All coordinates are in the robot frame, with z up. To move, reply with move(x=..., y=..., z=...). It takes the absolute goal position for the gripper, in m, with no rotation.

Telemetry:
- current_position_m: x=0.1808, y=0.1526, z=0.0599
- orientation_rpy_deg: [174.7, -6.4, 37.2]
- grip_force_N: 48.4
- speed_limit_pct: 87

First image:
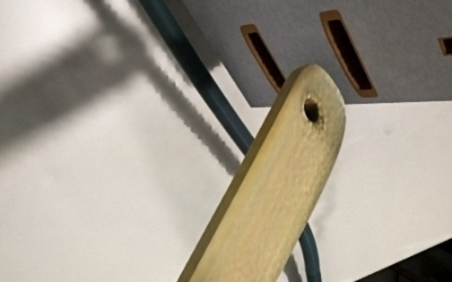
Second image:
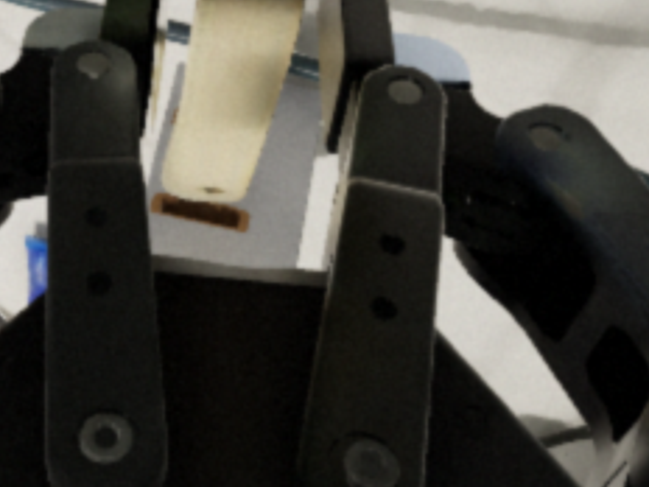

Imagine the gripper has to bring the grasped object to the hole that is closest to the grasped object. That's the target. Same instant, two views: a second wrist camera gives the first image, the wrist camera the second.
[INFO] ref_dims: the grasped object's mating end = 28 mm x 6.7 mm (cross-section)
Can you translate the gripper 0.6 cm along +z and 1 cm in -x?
move(x=0.1708, y=0.1526, z=0.0659)
